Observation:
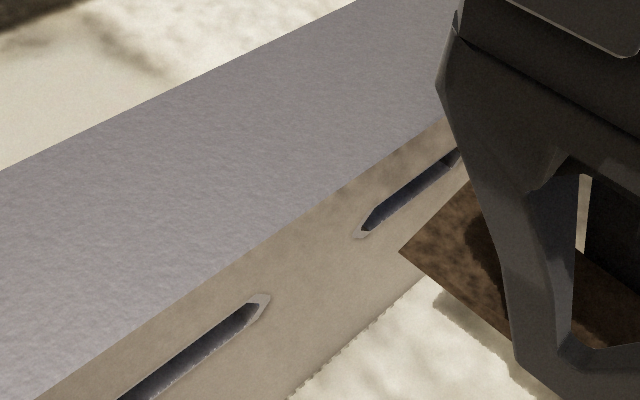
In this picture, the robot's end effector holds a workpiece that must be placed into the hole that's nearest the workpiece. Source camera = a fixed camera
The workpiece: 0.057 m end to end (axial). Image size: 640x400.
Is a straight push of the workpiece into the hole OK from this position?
Not yet. Tilt the workpiece's back end 10.7° toward the camera, pivoting on its leading end. Then slide it straight in.

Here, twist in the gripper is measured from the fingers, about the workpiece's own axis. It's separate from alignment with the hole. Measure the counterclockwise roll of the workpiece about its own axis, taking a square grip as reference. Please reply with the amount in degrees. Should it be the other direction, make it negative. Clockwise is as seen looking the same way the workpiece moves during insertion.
-5.9
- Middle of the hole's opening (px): [415, 187]
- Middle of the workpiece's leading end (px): [439, 209]
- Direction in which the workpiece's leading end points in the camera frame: [-0.74, -0.62, 0.26]
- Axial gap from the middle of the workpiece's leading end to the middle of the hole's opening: 8 mm
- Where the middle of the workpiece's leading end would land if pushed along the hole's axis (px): [413, 190]
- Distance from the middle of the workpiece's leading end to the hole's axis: 1 mm
